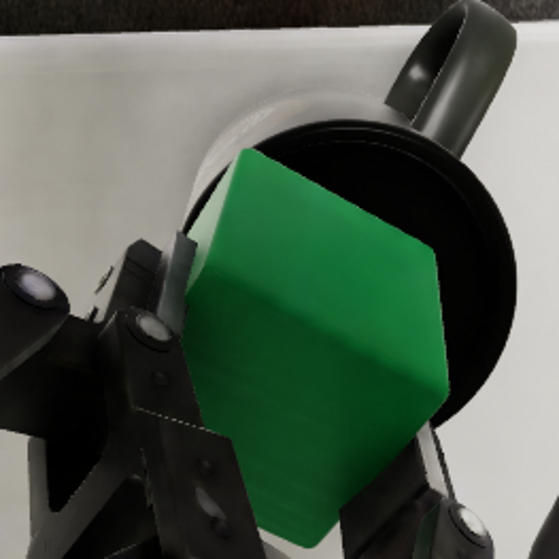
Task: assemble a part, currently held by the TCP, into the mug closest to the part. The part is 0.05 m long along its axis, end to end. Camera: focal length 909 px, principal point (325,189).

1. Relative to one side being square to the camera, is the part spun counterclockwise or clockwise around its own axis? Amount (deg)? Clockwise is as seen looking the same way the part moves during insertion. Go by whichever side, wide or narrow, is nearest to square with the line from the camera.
clockwise, 22.2 degrees
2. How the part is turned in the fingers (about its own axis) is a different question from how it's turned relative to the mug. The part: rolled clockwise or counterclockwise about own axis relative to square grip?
counterclockwise
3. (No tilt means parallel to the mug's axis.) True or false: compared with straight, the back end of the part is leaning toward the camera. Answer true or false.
false
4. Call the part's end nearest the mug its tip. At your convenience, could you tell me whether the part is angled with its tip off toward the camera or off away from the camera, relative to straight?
Toward
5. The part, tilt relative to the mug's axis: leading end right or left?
right
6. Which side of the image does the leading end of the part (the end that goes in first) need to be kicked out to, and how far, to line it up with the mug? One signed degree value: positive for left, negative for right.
10.0°
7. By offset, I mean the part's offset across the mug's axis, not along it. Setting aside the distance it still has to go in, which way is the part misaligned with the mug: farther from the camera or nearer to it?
Nearer
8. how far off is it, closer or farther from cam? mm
closer, 12.1 mm
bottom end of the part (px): (287,275)
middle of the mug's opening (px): (346,297)
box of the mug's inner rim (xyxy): [188, 141, 502, 443]
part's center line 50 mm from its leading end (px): (263,427)
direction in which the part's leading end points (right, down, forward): [0.05, -0.47, 0.88]
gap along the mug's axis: 12.3 mm
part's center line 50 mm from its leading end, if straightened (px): (295,353)
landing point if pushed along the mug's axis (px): (286,261)
